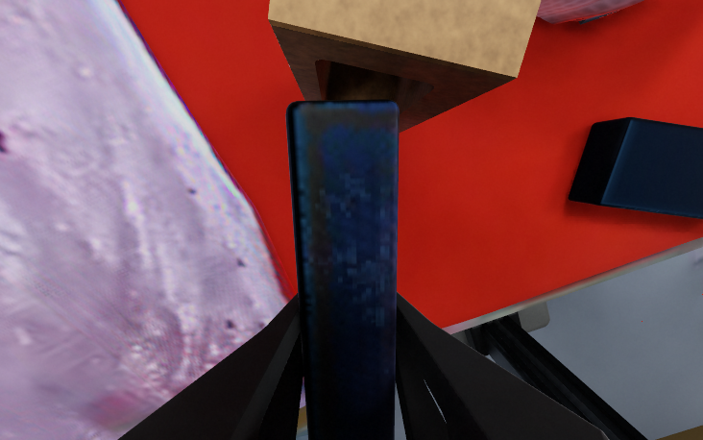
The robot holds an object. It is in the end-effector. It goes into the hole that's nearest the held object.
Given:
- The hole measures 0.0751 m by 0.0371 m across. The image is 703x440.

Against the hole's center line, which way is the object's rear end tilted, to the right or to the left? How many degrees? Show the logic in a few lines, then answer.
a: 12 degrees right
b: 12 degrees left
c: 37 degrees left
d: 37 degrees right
Leading end at (339, 120)
50 mm back along its center line: (343, 238)
If it were straight, that would be at (320, 236)
The difference has a component of 23.2 px to the right
At about 2.2 px/mm, that's 23.2 / 2.2 = 10.5 mm
Its rear end leans asin(10.5 / 50) = 12° that way, so its leading end points to the left
Answer: a
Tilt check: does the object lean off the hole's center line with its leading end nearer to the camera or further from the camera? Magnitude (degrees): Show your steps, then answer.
If it were straight, the object would be seen about 82° from end-on
It's seen about 80° from end-on
Its rear end leans 82 - 80 = 2° nearer to the camera, so its leading end points further from the camera
Answer: further, 2 degrees
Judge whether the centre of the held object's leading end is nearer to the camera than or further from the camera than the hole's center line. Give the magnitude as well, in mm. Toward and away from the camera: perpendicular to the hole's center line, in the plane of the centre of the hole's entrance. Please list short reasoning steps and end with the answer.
Leading end at (339, 120), hole at (363, 101)
Gap along the axis ≈ 10.4 mm
Pushed straight in, it lands at (344, 93)
Its miss has a component of 3.5 px nearer to the camera
Scale that way ≈ 0.61 px/mm
Offset = 3.5 / 0.61 = 5.7 mm
Answer: nearer, 5.7 mm
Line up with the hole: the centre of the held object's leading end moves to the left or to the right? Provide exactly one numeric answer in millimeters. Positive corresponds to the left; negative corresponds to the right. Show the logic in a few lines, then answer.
Leading end at (339, 120), hole at (363, 101)
Gap along the axis ≈ 10.4 mm
Pushed straight in, it lands at (344, 93)
Its miss has a component of 20.0 px to the left
Scale that way ≈ 2.41 px/mm
Offset = 20.0 / 2.41 = 8.3 mm
Answer: -8.3
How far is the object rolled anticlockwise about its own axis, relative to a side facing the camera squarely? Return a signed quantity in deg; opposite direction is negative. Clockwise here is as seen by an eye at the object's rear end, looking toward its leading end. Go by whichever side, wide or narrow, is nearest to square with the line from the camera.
-2
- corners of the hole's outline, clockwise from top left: (313, 57), (438, 85), (388, 123), (323, 109)
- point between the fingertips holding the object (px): (346, 300)
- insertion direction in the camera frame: [0.18, -0.95, -0.23]
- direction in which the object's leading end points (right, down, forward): [-0.03, -0.98, -0.21]
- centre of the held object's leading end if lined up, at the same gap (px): (358, 126)
